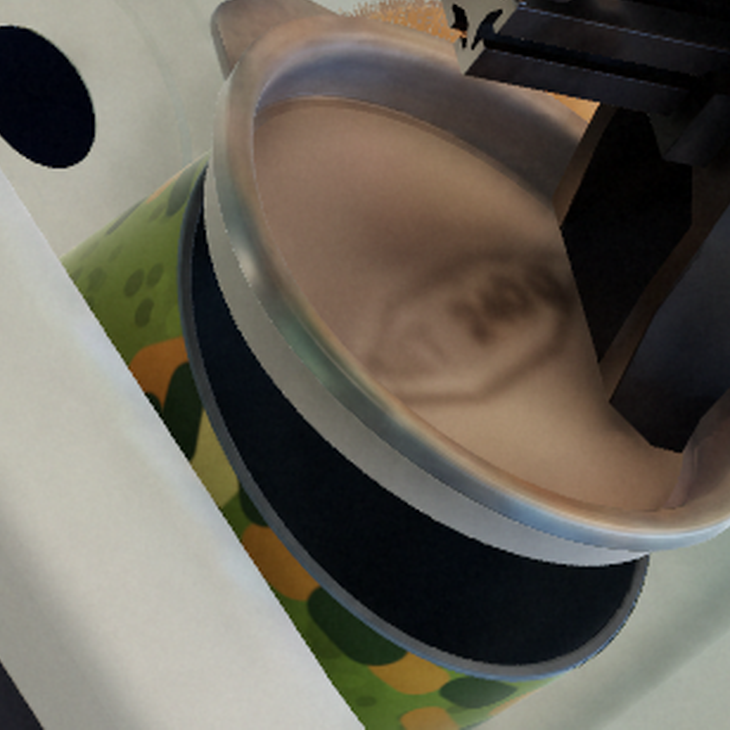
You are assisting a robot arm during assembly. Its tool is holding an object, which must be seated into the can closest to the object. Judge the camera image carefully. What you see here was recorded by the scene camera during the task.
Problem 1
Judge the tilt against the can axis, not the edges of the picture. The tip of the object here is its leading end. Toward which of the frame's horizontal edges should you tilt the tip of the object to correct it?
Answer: Toward the top edge

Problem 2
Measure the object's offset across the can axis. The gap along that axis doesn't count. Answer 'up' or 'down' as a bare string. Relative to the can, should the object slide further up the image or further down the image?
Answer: down

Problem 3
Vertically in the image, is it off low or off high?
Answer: High

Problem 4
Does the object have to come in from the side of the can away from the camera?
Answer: No

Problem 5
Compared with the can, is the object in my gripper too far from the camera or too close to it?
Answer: It's too close to the camera.

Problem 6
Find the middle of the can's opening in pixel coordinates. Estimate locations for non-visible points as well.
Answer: x=424, y=386

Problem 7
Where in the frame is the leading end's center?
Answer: x=451, y=327

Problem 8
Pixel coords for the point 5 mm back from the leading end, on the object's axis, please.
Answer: x=479, y=294

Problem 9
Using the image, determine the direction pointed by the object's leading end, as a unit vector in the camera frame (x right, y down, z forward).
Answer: [-0.56, 0.65, 0.52]

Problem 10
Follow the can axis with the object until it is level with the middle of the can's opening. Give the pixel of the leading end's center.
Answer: x=387, y=369

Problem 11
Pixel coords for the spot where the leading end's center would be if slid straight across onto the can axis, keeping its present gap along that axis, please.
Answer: x=489, y=345
